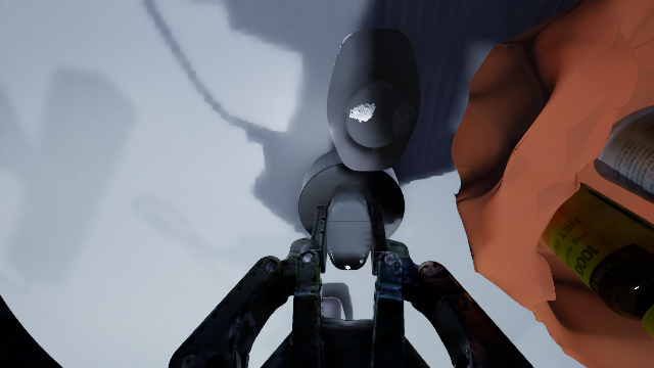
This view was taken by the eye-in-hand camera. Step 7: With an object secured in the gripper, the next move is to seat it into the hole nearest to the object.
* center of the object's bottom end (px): [348, 223]
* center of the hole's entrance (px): [350, 211]
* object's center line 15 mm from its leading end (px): [348, 232]
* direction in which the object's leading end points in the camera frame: [0.07, -0.21, 0.98]
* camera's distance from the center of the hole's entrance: 19.1 cm
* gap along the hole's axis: 9.7 mm
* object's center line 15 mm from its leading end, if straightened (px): [348, 238]
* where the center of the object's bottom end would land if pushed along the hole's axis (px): [348, 215]
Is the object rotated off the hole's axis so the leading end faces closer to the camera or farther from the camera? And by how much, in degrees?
17° farther
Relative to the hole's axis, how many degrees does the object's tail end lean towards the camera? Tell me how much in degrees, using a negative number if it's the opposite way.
17
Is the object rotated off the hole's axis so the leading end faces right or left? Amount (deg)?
0°
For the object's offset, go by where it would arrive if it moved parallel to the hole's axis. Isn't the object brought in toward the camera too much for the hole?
No
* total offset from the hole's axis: 4.3 mm
